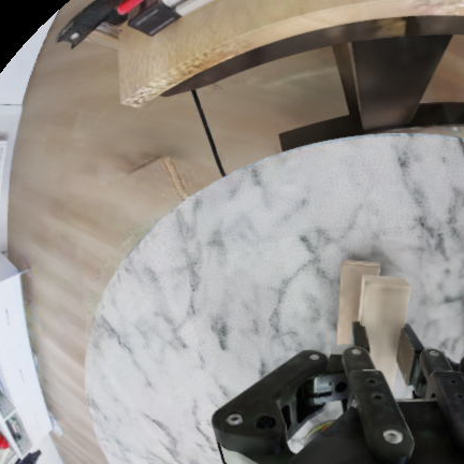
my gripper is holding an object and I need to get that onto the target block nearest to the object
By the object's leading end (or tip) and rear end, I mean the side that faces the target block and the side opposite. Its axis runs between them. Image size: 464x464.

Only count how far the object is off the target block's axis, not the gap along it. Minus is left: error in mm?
14 mm
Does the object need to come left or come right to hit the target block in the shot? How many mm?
Left, 14 mm
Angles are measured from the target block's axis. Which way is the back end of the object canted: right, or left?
It's canted right.
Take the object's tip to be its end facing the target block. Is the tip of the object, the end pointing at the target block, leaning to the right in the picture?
No
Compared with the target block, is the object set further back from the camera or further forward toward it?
Further back
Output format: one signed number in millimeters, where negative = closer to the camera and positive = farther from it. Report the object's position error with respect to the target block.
1
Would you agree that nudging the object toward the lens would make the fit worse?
No
